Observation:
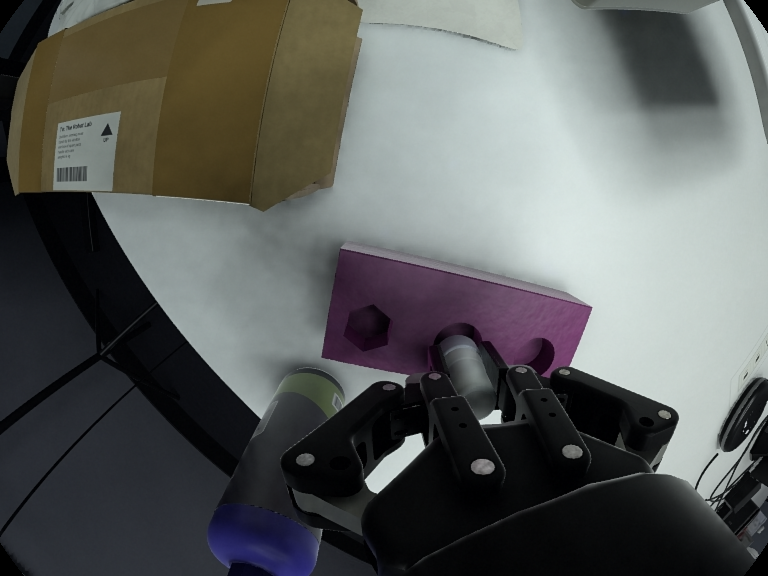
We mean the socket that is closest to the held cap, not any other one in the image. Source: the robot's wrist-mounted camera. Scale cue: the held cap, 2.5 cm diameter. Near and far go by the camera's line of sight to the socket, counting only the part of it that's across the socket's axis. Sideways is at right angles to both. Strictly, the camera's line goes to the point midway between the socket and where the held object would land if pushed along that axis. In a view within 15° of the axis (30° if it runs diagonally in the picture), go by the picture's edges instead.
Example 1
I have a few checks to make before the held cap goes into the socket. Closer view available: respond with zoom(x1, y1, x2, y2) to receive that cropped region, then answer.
zoom(390, 300, 550, 460)
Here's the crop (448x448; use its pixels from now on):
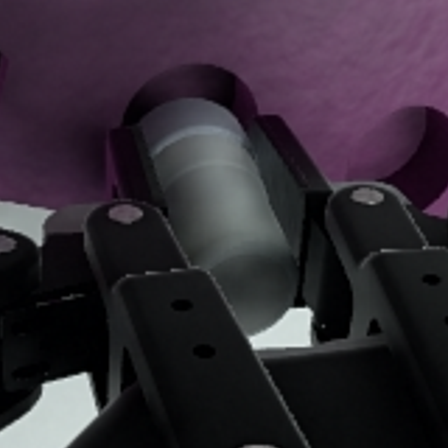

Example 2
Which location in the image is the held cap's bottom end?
(185, 154)

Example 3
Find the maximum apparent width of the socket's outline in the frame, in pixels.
142

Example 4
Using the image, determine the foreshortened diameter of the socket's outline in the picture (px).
123

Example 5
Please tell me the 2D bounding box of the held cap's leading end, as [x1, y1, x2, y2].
[124, 97, 244, 208]

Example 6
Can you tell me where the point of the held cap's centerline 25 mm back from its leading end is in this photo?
(209, 213)

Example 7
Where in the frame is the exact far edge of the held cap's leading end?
(207, 202)

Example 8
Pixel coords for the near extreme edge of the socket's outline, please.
(164, 70)

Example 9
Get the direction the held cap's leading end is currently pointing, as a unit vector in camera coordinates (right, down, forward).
[0.03, -0.22, 0.97]

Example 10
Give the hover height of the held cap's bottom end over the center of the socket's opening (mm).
1.0

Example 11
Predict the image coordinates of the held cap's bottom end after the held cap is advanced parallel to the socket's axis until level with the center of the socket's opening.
(184, 152)

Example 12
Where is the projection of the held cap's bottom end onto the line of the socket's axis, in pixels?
(191, 131)

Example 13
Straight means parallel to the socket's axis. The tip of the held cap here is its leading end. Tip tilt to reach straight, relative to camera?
3° toward the camera.

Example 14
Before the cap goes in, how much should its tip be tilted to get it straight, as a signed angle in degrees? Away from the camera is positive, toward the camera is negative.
-3°

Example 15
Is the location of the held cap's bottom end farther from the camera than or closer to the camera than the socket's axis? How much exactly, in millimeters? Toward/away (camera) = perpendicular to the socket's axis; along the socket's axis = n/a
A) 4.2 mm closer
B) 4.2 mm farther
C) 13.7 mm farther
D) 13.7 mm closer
B

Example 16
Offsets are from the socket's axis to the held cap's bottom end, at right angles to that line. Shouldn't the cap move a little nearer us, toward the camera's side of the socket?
Yes
